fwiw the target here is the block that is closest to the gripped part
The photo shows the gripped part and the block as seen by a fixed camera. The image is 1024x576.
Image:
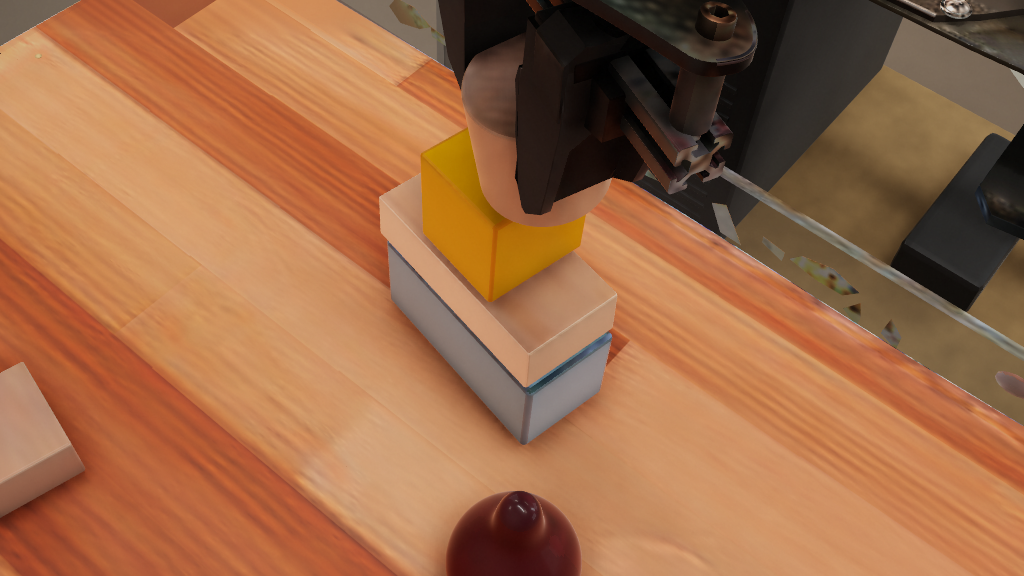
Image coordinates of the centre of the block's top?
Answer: [507, 160]
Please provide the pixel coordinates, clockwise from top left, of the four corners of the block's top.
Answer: [417, 152], [517, 96], [596, 168], [495, 230]
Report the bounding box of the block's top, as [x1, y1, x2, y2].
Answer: [417, 96, 596, 230]
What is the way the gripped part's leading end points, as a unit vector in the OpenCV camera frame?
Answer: [0.10, 0.51, 0.85]
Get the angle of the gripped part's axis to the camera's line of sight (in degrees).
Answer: 37.0 degrees
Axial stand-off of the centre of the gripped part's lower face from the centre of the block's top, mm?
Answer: 5.4 mm
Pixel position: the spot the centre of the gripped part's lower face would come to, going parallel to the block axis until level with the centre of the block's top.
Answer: [544, 189]
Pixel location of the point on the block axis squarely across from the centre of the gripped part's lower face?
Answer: [508, 144]
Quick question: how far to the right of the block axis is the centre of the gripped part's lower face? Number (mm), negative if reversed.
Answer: 8.9
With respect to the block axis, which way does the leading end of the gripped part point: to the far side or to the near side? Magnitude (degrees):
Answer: far side, 4.8 degrees
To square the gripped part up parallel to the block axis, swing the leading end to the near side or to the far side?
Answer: near side
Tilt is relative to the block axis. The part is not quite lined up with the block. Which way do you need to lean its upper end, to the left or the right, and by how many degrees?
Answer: To the right, 8.2°
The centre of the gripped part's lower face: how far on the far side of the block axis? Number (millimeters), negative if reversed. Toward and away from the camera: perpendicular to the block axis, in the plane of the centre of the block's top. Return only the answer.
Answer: -7.6
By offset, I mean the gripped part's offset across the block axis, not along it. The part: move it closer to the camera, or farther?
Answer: Farther
